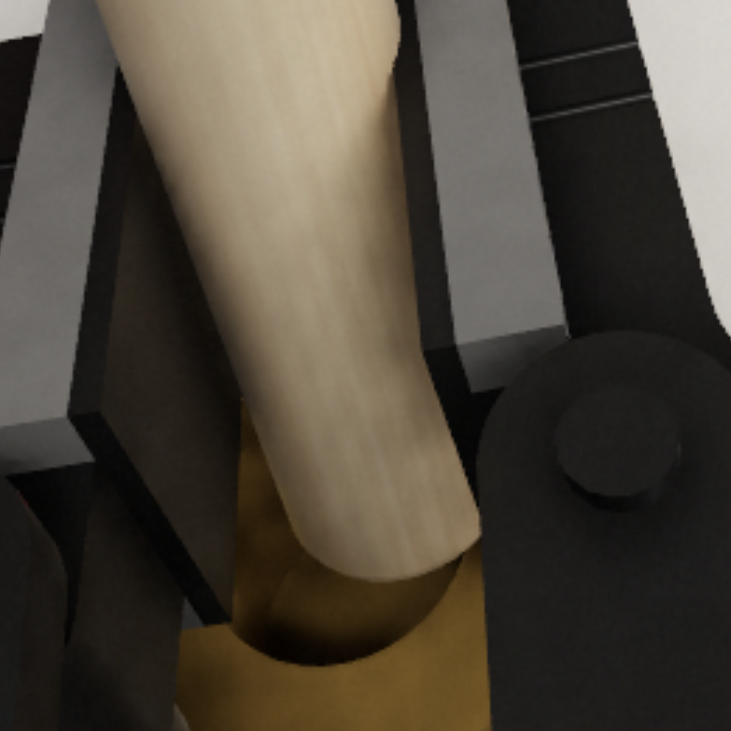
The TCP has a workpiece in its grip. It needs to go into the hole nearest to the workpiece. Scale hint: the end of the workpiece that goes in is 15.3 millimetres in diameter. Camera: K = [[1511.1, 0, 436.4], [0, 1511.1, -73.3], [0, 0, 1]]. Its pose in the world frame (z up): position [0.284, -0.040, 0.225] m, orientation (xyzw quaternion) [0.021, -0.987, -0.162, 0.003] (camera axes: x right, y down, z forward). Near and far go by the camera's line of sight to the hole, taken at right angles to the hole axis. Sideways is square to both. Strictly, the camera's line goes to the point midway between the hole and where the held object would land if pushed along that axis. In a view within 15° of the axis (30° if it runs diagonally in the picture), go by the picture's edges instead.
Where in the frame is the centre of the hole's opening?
(334, 524)
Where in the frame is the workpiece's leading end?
(400, 495)
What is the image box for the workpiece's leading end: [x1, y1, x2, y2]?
[293, 410, 508, 592]
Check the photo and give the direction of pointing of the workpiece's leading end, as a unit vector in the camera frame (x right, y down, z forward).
[0.20, 0.86, 0.47]
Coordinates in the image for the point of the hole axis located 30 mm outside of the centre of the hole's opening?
(212, 272)
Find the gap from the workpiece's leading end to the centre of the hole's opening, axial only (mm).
2.6 mm
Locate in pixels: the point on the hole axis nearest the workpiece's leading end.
(325, 506)
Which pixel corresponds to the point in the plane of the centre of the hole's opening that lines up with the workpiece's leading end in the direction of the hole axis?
(408, 514)
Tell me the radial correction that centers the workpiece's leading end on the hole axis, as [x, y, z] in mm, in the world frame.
[5.1, 1.2, -0.1]
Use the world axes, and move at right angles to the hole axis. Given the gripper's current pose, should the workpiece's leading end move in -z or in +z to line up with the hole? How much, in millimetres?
-z, 0.1 mm
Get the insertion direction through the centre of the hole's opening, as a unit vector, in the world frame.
[-0.22, 0.89, -0.39]
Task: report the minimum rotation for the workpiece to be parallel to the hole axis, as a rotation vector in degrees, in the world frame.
[-13, -3, 0]
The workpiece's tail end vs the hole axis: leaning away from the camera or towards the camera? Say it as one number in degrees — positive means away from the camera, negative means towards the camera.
12
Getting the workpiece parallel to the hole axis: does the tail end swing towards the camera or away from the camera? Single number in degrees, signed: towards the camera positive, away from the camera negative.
12
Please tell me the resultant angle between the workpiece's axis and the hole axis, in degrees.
13°
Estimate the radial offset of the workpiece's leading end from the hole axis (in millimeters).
5.2 mm
